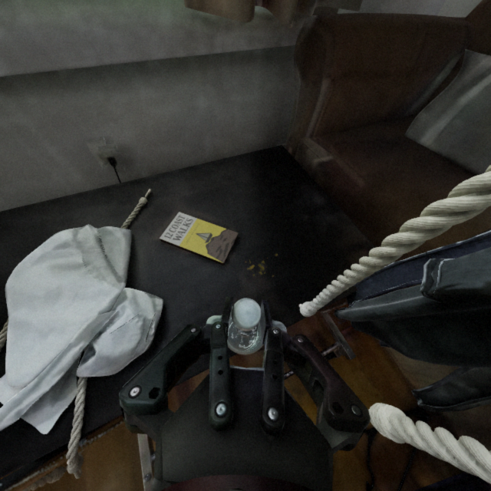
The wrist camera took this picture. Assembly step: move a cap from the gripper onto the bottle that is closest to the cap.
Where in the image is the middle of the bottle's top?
[247, 322]
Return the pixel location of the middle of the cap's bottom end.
[245, 315]
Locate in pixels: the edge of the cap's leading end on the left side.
[231, 315]
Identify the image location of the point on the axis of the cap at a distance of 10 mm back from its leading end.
[246, 312]
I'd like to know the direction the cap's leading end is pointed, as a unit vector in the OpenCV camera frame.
[-0.06, 0.58, 0.81]
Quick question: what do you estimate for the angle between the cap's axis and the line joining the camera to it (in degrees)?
14°
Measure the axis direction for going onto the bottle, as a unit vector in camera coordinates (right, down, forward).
[-0.05, 0.49, 0.87]
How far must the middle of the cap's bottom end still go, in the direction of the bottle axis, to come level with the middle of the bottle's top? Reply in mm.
Unclear when looking along the axis: about 0 to 18 mm. A look from the side would settle it.
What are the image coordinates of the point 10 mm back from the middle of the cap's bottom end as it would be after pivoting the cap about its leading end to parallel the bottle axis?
[246, 314]
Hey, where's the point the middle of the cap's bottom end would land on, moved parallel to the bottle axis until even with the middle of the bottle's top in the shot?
[245, 315]
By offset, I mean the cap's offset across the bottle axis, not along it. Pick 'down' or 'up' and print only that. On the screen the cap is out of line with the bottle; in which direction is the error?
up
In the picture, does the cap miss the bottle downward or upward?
It misses upward in the picture.
